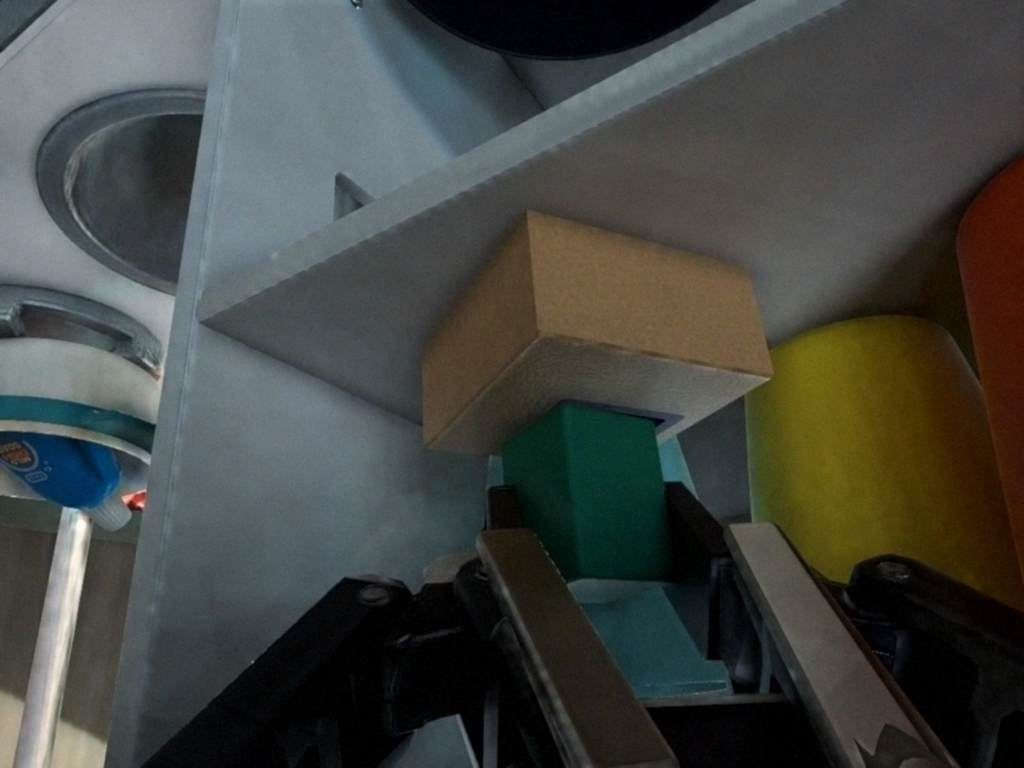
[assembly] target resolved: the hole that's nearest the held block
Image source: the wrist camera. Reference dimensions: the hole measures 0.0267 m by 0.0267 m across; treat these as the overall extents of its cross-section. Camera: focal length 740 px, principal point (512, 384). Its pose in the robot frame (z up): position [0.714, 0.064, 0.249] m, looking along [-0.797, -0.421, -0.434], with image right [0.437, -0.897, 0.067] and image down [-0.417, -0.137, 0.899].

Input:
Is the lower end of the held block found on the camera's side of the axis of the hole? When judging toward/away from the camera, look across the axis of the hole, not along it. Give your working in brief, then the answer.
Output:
Leading end at (575, 431), hole at (589, 434)
Gap along the axis ≈ 2.3 mm
Pushed straight in, it lands at (574, 421)
Its miss has a component of 14.0 px towards the camera
Scale that way ≈ 1.58 px/mm
Offset = 14.0 / 1.58 = 8.9 mm
Final answer: yes
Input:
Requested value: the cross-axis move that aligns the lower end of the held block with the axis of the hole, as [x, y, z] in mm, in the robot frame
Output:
[-5.6, -7.5, 0.0]
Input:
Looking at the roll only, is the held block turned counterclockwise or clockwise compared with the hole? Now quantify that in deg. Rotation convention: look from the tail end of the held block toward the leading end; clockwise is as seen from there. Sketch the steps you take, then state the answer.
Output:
Across its leading end, its midline runs from (528, 423) to (619, 438)
Matched to the hole, that would run from (525, 425) to (622, 436)
So it's rolled about 6° clockwise
Final answer: clockwise, 6°
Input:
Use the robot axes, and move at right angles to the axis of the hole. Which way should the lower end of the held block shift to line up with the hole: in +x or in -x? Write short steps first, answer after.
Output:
Move right ≈ 3.2 mm, along [0.55, -0.84, 0.00]
Move away from the camera ≈ 8.8 mm, along [-0.84, -0.55, 0.00]
x: 3.2 × 0.55 + 8.8 × -0.84 = -5.6 mm
Final answer: -x
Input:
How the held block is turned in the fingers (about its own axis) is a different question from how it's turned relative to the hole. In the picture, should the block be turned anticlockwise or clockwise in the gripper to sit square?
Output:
anticlockwise
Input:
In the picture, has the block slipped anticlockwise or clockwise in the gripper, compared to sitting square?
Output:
clockwise
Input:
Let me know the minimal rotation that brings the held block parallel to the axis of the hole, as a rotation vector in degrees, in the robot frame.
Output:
[-1, 0, 0]
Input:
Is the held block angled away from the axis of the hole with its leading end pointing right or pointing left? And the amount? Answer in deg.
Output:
0°
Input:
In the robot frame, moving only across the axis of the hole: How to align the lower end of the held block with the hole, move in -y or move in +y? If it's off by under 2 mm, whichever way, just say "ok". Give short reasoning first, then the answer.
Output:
Move right ≈ 3.2 mm, along [0.55, -0.84, 0.00]
Move away from the camera ≈ 8.8 mm, along [-0.84, -0.55, 0.00]
y: 3.2 × -0.84 + 8.8 × -0.55 = -7.5 mm
Final answer: -y
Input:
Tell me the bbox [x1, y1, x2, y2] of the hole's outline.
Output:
[515, 405, 668, 458]
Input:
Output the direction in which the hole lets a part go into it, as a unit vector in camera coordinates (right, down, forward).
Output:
[-0.07, -0.90, 0.43]
